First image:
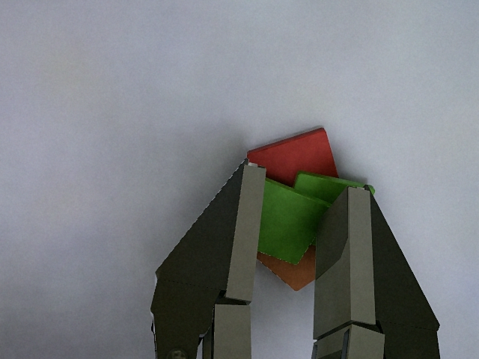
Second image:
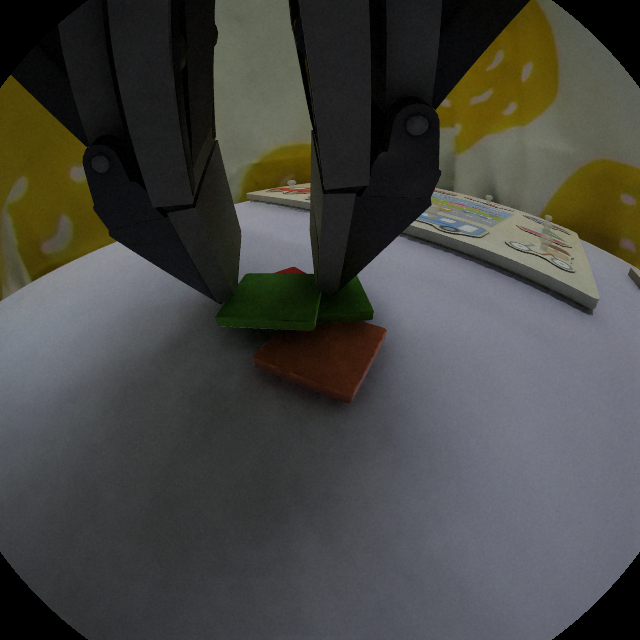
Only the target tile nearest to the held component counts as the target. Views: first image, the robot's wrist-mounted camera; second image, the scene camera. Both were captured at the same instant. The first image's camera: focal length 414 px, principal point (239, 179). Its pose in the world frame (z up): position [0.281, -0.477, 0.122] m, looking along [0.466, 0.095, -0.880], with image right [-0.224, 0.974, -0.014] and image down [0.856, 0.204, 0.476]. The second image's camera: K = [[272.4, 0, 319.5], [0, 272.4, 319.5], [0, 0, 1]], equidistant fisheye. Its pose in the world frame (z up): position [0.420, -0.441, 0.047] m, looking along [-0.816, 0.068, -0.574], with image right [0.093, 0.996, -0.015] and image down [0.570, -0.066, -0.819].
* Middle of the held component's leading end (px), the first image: (279, 220)
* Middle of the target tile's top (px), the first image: (325, 215)
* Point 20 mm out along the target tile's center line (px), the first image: (336, 253)
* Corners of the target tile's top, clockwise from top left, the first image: (298, 173), (376, 189), (348, 252), (276, 238)
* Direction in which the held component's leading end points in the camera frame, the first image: [0.02, -0.48, 0.88]
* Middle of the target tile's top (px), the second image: (322, 290)
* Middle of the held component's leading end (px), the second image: (274, 302)
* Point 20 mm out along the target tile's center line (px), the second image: (321, 226)
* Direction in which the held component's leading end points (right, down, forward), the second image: [0.02, 0.82, 0.58]
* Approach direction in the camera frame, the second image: [0.02, 0.82, 0.57]
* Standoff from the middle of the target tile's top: 0.3 mm
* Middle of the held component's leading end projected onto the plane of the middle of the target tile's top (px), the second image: (274, 302)
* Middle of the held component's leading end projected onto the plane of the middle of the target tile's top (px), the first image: (279, 219)
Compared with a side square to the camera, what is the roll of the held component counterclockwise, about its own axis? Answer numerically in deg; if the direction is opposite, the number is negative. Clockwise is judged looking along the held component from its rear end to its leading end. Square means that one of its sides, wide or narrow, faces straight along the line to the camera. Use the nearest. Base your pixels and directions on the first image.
-32
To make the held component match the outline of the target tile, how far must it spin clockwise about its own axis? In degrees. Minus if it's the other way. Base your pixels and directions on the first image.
-11
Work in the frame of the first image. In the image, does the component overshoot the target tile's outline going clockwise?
Yes.
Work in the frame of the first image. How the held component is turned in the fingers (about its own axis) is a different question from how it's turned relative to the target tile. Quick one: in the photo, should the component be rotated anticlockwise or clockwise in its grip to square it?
It should be rotated anticlockwise in its grip.
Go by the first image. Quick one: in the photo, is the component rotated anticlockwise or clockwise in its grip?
It's rotated clockwise in its grip.
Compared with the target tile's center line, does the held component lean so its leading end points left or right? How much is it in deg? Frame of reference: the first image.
0°
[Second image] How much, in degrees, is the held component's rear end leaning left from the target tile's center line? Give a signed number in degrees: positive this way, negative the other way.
0
